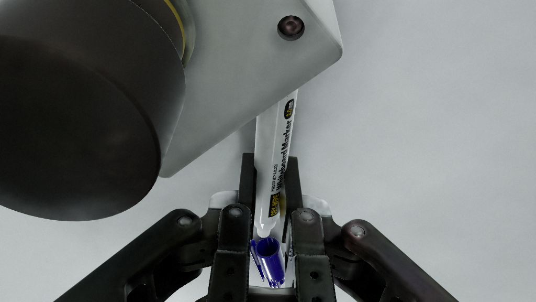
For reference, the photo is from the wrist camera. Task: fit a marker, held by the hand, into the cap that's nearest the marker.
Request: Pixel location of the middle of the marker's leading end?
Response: [262, 238]
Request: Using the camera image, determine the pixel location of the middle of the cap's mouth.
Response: [267, 247]
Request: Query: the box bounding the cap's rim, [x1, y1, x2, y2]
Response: [256, 238, 277, 256]
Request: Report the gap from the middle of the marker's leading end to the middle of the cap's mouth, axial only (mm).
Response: 13 mm
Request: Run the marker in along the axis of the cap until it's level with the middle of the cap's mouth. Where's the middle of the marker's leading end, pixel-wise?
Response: [267, 251]
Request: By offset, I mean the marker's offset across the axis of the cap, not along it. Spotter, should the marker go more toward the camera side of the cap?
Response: No
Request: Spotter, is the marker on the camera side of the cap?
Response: Yes
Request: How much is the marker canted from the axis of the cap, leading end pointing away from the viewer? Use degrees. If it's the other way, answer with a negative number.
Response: +11
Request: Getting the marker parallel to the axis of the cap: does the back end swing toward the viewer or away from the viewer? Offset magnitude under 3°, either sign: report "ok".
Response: Away
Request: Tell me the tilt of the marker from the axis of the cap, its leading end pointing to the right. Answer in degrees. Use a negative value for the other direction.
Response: -12
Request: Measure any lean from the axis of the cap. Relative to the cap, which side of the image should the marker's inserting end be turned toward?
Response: Right
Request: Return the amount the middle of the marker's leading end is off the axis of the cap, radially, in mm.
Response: 3 mm
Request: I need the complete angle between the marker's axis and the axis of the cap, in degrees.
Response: 16°
